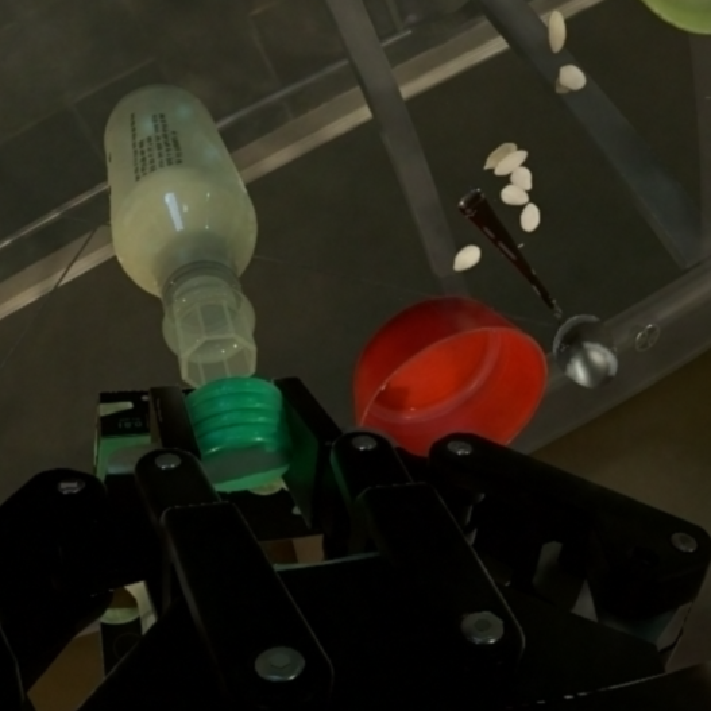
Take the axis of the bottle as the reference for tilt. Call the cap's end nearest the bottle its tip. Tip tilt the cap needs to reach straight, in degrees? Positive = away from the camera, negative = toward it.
+14°
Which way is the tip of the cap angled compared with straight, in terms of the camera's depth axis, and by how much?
Toward the camera, 14°
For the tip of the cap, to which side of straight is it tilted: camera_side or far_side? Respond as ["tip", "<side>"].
["tip", "camera_side"]
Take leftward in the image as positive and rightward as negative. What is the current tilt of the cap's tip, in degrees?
-3°
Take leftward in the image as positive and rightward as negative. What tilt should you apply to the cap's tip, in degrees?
3°
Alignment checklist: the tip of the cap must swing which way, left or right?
left
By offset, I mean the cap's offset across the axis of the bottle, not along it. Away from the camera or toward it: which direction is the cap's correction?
Toward the camera.
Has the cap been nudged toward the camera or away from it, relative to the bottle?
Away from it
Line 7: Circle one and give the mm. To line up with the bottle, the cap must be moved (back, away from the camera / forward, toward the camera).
Forward, toward the camera, 3 mm
